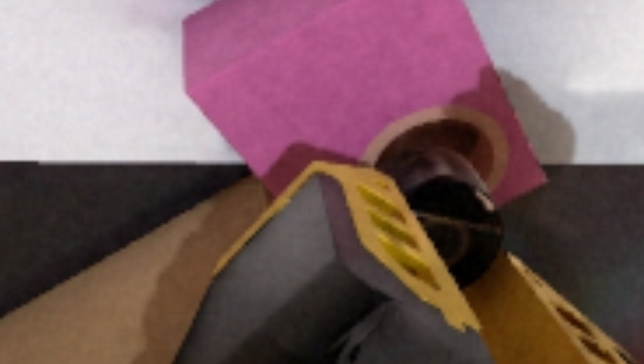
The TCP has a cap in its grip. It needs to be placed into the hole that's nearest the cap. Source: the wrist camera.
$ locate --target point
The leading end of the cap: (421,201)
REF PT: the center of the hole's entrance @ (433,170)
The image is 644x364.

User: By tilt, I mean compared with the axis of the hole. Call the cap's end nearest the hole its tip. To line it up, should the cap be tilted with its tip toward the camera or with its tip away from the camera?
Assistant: Tilt it 16° with its tip toward the camera.
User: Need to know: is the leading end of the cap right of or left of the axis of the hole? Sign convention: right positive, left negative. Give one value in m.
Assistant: -0.0056
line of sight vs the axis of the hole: 44°
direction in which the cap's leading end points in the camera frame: [-0.13, -0.38, 0.91]
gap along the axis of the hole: 0.0046 m
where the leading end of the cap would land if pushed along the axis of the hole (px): (417,189)
